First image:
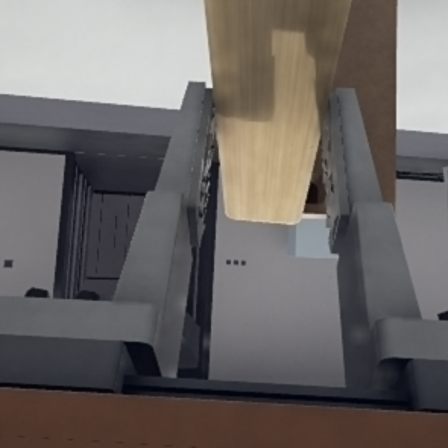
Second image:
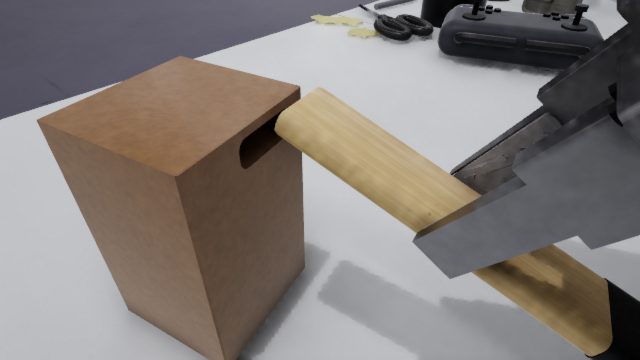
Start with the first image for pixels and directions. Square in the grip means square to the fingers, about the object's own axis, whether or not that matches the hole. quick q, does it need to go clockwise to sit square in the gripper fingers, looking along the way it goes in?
no
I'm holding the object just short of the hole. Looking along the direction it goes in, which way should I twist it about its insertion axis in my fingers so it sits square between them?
Counterclockwise
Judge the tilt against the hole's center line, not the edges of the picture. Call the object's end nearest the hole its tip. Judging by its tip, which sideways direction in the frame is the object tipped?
Left
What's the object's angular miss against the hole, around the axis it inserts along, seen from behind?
2 degrees clockwise
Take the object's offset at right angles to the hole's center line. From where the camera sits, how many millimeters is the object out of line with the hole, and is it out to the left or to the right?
9.7 mm, to the left
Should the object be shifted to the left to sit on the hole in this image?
No
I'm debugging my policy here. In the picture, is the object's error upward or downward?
Downward
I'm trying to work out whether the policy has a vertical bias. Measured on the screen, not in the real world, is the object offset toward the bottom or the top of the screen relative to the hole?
Bottom
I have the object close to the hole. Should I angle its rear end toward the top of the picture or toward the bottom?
Bottom
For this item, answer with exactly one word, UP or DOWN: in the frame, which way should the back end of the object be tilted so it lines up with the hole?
DOWN
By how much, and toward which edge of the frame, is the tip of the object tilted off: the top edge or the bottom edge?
21° toward the bottom edge
